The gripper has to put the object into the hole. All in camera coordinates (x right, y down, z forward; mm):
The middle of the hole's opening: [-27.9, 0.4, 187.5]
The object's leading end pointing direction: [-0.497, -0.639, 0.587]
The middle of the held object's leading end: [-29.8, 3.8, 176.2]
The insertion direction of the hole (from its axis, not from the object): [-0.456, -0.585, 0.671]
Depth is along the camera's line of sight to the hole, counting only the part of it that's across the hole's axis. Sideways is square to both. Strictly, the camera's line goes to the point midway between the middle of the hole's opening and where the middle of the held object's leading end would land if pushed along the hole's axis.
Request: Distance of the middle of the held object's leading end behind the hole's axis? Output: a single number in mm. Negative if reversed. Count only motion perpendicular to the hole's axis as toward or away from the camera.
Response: -7

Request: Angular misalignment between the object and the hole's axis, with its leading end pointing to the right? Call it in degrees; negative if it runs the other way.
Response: -1

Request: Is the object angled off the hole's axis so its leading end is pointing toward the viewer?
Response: Yes

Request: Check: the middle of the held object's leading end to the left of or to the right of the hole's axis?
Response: Left
